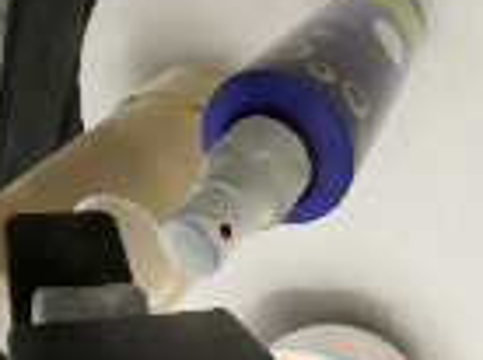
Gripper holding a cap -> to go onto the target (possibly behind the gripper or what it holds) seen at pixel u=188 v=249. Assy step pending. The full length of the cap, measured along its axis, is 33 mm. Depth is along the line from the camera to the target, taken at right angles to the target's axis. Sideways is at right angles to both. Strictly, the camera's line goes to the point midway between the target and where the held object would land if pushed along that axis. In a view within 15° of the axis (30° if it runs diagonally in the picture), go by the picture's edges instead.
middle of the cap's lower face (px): (123, 249)
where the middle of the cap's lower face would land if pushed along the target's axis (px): (164, 210)

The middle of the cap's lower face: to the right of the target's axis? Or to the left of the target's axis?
left

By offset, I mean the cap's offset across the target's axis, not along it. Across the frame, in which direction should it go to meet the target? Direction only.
right

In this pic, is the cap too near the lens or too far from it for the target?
Too near

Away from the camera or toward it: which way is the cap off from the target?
toward
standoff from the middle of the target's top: 1.7 cm
